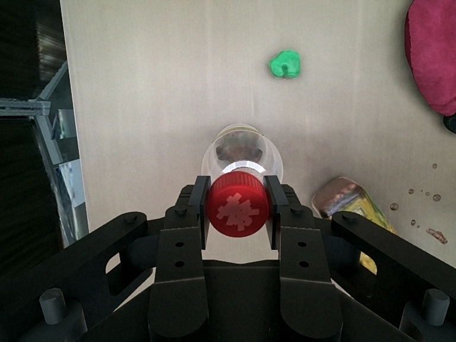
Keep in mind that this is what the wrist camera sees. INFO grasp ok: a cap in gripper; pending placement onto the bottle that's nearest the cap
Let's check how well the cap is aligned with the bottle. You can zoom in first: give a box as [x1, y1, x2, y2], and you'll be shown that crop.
[180, 140, 300, 260]
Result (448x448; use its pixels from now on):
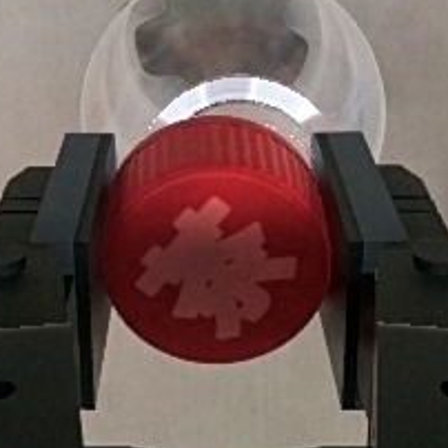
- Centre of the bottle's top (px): (243, 205)
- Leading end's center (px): (214, 213)
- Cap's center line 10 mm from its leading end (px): (215, 248)
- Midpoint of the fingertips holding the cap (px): (213, 213)
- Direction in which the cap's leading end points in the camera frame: [0.01, -0.37, 0.93]
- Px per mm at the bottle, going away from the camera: 6.8
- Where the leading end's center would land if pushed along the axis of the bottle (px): (214, 204)
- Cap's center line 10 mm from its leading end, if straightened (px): (214, 235)

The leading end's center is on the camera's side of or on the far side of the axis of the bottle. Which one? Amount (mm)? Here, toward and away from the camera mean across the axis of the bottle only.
0 mm

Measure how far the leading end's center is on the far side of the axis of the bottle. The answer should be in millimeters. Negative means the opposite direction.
0

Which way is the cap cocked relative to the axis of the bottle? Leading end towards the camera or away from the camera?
Towards
